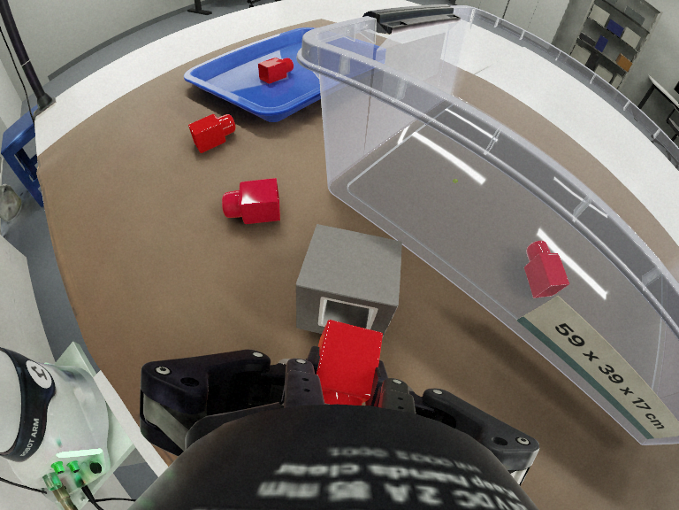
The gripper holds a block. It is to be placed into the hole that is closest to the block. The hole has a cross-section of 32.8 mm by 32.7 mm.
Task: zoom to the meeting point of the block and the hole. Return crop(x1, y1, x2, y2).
crop(230, 200, 450, 420)
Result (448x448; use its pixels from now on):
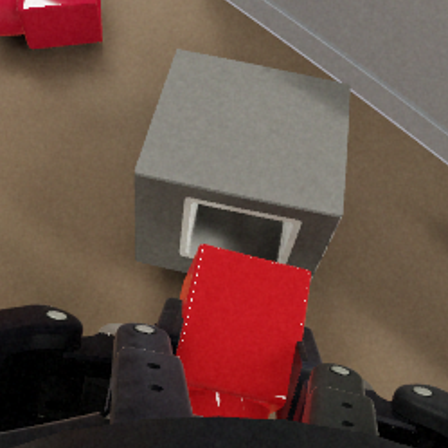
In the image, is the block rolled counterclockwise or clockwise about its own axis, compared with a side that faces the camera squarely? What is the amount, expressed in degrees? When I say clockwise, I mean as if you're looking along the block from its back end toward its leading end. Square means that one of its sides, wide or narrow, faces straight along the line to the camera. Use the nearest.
9 deg clockwise
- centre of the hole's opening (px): (236, 239)
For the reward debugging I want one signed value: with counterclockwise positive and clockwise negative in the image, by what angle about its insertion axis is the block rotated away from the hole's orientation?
-7°
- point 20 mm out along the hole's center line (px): (225, 292)
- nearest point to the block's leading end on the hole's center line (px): (224, 297)
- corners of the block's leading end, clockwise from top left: (200, 241), (312, 270), (280, 306), (183, 282)
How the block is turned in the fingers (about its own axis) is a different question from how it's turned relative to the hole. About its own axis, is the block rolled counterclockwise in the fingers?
no
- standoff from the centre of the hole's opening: 21.9 mm
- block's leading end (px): (243, 277)
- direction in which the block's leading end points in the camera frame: [0.19, -0.77, 0.61]
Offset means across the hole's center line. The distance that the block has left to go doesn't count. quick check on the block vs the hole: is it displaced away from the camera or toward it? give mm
toward the camera, 16.0 mm
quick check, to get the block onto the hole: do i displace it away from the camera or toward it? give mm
away from the camera, 16.0 mm
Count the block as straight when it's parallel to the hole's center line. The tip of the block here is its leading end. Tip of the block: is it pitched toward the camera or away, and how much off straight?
Toward, 5°
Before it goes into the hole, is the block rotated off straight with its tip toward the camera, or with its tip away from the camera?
It's rotated with its tip toward the camera.
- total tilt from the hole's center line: 5 deg
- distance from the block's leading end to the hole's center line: 16.6 mm
